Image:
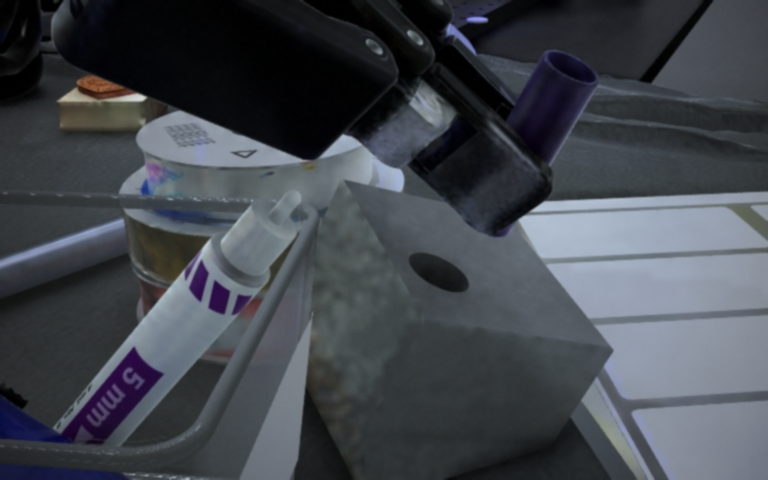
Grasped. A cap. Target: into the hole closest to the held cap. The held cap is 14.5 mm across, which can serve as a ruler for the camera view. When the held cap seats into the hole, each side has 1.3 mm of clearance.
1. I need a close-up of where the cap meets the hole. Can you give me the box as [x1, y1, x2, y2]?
[320, 0, 700, 380]
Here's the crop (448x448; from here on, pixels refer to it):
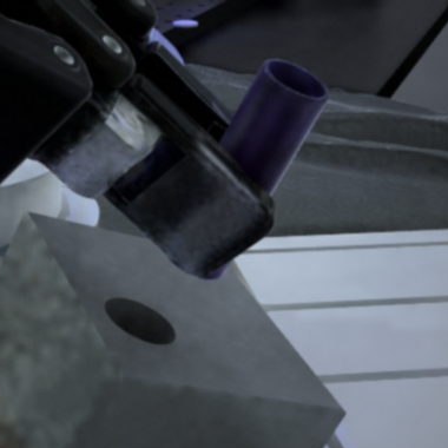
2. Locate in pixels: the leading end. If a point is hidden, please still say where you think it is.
(194, 257)
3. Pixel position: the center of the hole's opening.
(140, 320)
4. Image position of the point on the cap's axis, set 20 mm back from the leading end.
(236, 183)
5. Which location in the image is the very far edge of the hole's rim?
(148, 306)
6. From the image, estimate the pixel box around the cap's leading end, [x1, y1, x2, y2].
[163, 235, 224, 280]
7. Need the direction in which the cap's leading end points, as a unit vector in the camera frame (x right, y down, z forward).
[-0.37, 0.73, 0.57]
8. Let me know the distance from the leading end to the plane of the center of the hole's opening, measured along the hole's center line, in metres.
0.018
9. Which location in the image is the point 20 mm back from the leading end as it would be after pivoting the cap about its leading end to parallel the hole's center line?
(237, 177)
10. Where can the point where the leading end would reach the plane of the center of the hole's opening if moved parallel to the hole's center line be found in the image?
(157, 325)
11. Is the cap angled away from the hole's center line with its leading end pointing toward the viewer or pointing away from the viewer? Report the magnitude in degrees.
9.9° away
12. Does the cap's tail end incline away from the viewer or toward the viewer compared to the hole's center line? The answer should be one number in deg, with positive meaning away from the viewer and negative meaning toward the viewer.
-9.9
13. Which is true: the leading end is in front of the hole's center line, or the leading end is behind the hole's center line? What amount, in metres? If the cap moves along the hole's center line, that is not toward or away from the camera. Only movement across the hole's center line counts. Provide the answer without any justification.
0.002 m behind
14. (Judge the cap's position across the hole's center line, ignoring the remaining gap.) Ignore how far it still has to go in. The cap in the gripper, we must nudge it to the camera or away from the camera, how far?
To the camera, 2 mm.
